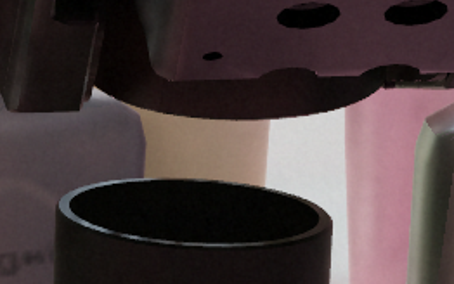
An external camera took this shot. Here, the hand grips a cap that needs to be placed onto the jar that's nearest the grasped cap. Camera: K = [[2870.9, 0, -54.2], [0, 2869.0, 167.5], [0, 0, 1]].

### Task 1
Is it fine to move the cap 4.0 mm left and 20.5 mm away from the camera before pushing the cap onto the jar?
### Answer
No. That move goes the wrong way. Tilt the cap's back end 3° right and 6° away from the camera, pivoting on its lower end. Move the cap 4.0 mm left and 20.5 mm toward the camera. Then push it straight on.
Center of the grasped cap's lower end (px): (235, 74)
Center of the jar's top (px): (194, 209)
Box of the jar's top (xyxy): [55, 175, 332, 247]
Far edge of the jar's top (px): (196, 176)
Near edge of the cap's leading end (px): (234, 122)
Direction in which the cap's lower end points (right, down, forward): [0.02, 0.94, 0.34]
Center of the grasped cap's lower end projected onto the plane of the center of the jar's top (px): (229, 170)
